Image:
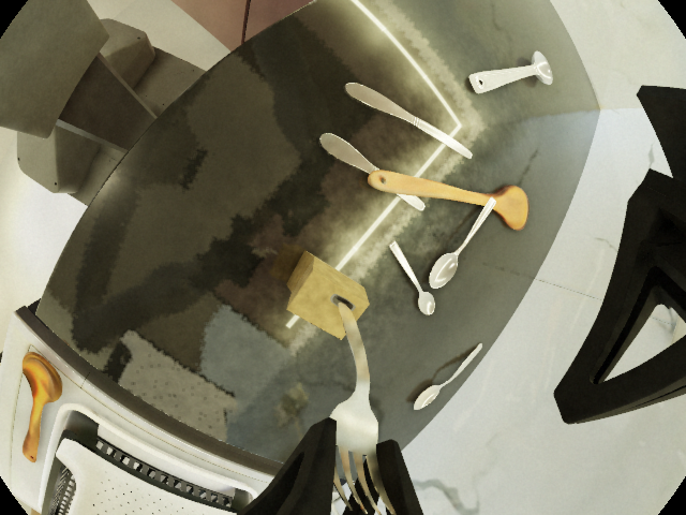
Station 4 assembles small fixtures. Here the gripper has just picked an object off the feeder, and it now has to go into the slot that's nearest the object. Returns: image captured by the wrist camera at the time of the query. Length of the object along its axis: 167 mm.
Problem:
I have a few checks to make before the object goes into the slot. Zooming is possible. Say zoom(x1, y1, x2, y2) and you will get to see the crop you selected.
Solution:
zoom(290, 270, 400, 380)
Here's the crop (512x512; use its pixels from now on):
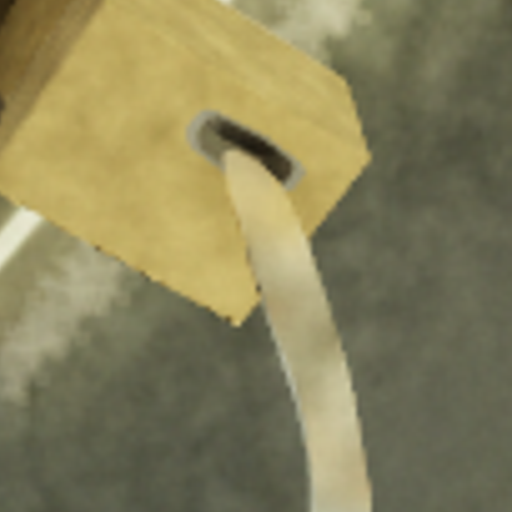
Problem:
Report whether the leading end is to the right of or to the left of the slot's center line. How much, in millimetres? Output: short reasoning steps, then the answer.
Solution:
Leading end at (248, 159), slot at (244, 153)
Gap along the axis ≈ 2.2 mm
Pushed straight in, it lands at (248, 153)
Its miss has a component of 3.1 px right
Scale that way ≈ 5.92 px/mm
Offset = 3.1 / 5.92 = 0.5 mm
So: Right, 0.5 mm
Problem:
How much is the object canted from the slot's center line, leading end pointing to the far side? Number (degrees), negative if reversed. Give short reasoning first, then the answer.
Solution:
If it were straight, the object would be seen about 27° from end-on
It's seen about 21° from end-on
Its back end leans 27 - 21 = 6° to the near side, so its leading end points to the far side
So: +6
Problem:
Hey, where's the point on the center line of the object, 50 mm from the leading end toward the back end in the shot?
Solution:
(273, 292)
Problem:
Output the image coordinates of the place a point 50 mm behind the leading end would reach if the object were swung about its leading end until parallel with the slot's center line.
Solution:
(268, 325)
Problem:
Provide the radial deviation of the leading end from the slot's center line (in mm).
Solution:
0.5 mm
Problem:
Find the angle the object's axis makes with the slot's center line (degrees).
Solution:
6°
